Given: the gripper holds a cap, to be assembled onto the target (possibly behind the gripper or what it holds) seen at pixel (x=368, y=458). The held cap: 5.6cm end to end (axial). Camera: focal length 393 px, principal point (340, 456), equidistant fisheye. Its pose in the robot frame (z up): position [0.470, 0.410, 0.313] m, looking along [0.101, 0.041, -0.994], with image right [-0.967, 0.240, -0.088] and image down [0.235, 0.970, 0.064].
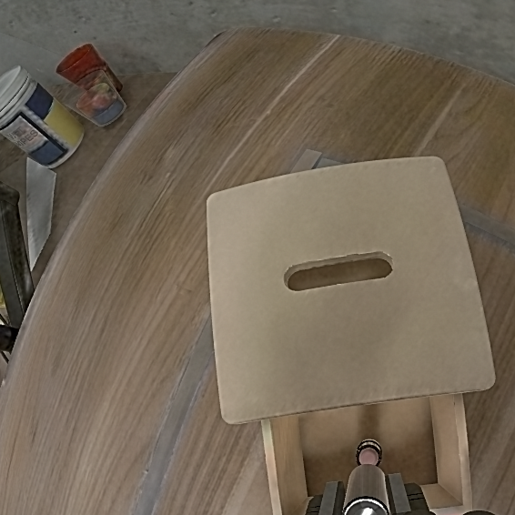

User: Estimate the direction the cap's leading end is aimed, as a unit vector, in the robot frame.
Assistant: [-0.02, -0.13, -0.99]

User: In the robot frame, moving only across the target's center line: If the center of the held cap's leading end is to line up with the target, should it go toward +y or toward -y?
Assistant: -y

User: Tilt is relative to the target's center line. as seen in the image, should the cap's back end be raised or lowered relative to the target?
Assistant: it should be raised.

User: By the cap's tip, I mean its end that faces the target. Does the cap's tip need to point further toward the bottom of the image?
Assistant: Yes

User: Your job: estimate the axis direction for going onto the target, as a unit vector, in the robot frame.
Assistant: [0.00, 0.00, -1.00]

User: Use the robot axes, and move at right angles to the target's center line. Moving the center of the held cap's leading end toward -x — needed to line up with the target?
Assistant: yes

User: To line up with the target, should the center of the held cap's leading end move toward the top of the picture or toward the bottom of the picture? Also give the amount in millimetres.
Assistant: up, 9.5 mm

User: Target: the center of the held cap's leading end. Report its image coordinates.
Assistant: (367, 481)

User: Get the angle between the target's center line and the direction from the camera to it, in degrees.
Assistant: 4.0°

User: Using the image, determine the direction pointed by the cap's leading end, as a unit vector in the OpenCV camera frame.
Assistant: [0.07, -0.19, 0.98]

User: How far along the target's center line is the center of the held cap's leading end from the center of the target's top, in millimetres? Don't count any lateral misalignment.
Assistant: Hard to tell from nearly end-on: probably 27 to 51 mm. A look from the side would settle it.

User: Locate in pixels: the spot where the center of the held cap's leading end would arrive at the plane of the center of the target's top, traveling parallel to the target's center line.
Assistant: (368, 474)

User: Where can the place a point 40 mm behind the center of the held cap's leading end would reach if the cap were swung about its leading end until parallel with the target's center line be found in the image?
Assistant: (365, 494)
